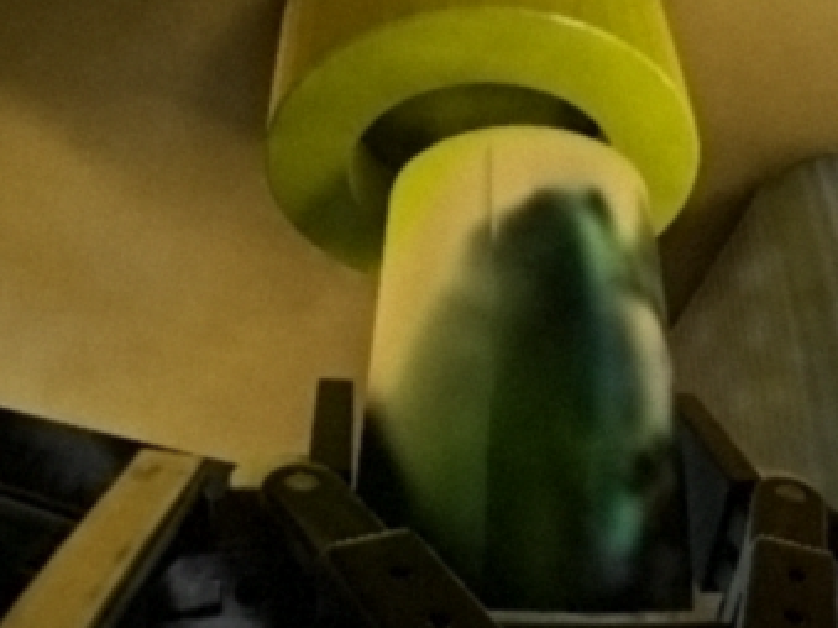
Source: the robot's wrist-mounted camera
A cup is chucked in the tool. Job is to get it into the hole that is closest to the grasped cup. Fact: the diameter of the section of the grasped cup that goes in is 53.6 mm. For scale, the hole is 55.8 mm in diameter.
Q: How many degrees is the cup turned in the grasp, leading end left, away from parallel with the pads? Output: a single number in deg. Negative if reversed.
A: -1

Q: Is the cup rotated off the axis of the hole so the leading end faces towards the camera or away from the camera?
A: Towards

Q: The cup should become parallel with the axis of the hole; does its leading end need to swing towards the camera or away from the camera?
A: Away

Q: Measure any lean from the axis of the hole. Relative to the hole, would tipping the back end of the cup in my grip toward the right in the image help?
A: Yes

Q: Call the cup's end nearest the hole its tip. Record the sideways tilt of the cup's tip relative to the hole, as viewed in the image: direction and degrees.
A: Right, 2°
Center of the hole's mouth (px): [482, 179]
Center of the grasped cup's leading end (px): [518, 186]
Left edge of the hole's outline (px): [350, 187]
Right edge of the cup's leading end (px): [637, 186]
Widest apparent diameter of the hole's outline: 267 px
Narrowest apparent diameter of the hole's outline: 174 px
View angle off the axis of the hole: 50°
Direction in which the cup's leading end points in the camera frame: [0.07, -0.97, 0.25]
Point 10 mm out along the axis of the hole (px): [484, 217]
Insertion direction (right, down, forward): [0.08, -0.91, 0.42]
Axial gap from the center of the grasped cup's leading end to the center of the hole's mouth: 4.7 mm
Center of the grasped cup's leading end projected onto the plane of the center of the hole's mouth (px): [517, 169]
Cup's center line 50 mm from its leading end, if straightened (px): [531, 413]
